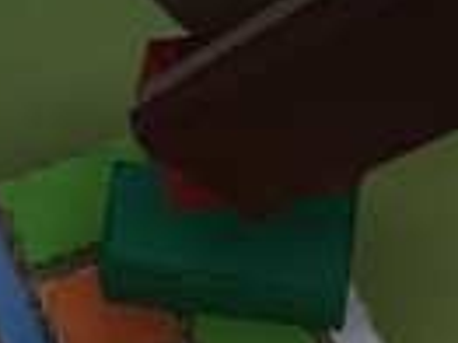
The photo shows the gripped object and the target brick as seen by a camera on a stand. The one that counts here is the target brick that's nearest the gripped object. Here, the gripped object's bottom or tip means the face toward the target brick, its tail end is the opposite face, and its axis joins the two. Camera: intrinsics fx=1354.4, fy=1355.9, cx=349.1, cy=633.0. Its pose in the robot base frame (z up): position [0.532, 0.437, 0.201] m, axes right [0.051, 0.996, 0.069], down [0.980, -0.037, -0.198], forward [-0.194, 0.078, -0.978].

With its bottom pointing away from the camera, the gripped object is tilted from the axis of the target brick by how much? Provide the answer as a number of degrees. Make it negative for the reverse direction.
-5
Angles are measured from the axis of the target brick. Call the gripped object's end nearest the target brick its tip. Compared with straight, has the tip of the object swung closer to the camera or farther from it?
closer
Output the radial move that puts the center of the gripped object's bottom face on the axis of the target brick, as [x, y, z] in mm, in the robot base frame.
[5.2, -2.5, 0.0]
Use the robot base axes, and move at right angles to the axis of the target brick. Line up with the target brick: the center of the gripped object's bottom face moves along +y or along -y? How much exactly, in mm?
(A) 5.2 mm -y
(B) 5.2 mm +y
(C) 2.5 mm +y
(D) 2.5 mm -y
D
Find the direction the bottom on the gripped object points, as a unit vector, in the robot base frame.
[0.08, -0.25, -0.96]
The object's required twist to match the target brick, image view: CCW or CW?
CW
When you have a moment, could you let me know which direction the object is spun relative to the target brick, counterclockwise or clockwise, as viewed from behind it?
Counterclockwise
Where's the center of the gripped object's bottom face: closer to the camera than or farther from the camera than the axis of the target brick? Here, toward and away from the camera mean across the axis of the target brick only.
farther
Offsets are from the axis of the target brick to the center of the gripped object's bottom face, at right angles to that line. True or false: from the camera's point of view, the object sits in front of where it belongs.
False
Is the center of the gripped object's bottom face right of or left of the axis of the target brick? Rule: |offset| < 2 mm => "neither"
right
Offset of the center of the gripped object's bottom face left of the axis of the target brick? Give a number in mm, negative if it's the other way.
-2.5
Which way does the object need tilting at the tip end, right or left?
Right
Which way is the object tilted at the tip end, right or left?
Left
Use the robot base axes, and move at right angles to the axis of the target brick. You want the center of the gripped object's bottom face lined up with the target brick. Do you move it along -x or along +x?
+x
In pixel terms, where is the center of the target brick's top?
(229, 224)
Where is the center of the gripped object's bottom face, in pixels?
(247, 143)
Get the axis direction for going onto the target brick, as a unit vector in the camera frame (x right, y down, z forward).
[-0.07, 0.20, 0.98]
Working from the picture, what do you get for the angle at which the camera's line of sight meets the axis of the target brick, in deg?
28 degrees
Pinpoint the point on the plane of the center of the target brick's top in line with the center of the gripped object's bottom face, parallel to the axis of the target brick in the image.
(248, 185)
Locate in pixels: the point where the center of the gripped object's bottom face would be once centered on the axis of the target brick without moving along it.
(227, 183)
